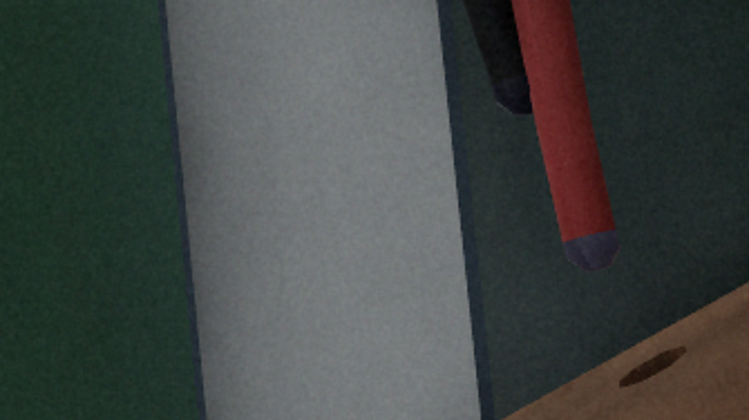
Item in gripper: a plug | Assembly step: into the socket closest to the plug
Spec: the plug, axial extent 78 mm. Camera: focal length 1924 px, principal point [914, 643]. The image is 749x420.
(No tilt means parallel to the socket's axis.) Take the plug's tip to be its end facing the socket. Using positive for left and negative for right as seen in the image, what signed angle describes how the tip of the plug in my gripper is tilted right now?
15°

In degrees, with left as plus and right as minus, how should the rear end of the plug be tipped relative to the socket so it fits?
+15°

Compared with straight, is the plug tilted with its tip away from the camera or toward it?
It's tilted with its tip toward the camera.
